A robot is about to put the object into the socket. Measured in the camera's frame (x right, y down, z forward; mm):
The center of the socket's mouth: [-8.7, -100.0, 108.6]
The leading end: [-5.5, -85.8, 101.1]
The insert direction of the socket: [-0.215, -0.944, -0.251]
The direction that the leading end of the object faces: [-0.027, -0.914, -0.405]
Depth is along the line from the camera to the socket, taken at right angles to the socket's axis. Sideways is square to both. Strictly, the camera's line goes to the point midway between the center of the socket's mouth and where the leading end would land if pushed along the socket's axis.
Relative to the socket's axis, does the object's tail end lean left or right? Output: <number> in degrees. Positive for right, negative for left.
-11
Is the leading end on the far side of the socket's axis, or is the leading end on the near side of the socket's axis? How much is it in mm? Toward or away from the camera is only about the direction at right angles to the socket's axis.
11 mm to the near side
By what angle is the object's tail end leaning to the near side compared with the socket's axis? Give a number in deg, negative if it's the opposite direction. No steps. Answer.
-9
